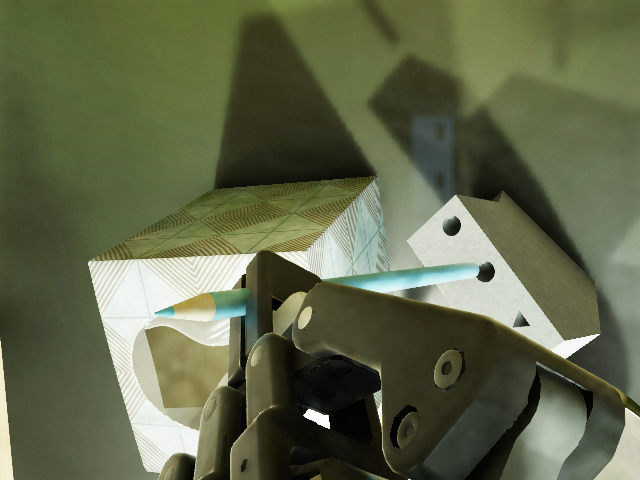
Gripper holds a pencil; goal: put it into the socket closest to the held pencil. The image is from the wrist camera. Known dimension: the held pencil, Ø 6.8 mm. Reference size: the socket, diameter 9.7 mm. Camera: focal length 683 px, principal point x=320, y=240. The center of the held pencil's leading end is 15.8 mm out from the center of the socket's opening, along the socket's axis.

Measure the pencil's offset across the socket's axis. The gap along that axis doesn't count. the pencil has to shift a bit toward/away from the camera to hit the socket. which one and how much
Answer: away, 2.1 mm

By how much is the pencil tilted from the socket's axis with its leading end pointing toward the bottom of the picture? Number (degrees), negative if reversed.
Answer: -4

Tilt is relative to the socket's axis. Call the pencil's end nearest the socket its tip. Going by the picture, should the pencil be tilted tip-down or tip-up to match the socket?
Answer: tip-down

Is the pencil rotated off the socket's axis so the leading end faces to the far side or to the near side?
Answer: far side
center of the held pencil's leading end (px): x=472, y=269
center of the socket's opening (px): x=484, y=271
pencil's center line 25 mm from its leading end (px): x=447, y=273
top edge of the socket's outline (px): x=484, y=260
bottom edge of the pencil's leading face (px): x=472, y=277
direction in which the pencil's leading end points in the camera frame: [0.58, -0.02, 0.81]
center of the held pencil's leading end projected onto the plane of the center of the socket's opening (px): x=489, y=269
